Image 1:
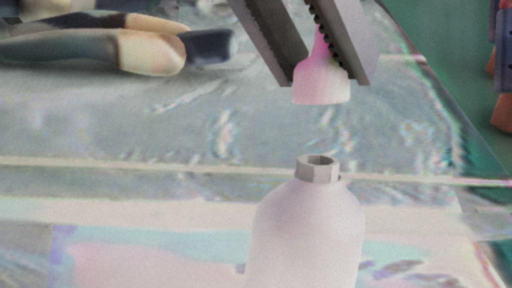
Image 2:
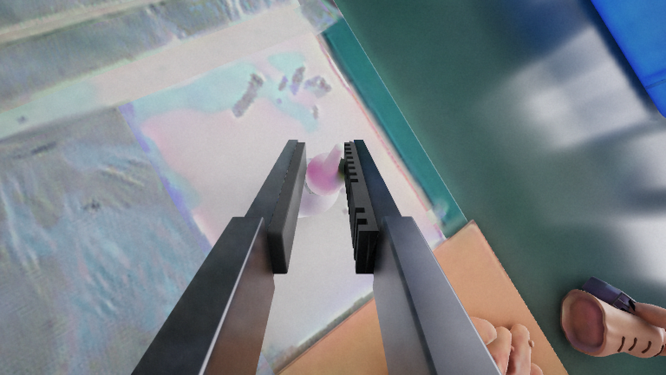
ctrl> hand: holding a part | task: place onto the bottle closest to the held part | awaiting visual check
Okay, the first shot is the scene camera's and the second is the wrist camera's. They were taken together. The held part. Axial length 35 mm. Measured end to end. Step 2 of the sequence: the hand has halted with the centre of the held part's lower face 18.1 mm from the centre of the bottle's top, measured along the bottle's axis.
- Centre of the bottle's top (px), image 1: (317, 160)
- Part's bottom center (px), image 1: (320, 102)
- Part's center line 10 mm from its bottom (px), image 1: (321, 68)
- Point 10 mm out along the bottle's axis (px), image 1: (320, 127)
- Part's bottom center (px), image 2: (324, 177)
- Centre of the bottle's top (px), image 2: (317, 180)
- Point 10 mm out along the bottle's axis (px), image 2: (321, 176)
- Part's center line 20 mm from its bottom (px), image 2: (330, 162)
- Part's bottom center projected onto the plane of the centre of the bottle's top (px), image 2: (318, 184)
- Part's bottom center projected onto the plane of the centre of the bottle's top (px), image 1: (314, 162)
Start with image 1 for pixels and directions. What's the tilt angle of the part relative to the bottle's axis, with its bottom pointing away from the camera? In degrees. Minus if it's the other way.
-4.6
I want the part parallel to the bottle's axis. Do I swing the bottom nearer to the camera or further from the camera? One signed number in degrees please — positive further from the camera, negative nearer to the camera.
+4.6
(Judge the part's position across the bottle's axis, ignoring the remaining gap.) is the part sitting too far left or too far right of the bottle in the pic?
too far left
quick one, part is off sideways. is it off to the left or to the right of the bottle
to the left
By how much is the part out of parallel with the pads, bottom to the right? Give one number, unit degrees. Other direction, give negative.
-7.4
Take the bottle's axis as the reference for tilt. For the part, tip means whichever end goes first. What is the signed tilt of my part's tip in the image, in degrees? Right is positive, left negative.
2.4°
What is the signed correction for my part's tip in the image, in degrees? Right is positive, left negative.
-2.4°
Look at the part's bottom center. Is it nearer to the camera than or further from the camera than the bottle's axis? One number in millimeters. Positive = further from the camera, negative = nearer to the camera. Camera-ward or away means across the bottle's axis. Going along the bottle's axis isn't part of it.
-2.1
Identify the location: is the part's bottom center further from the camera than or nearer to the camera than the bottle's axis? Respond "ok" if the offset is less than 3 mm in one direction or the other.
ok
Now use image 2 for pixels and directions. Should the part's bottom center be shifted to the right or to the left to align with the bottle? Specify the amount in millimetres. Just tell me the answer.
Left, 0.1 mm
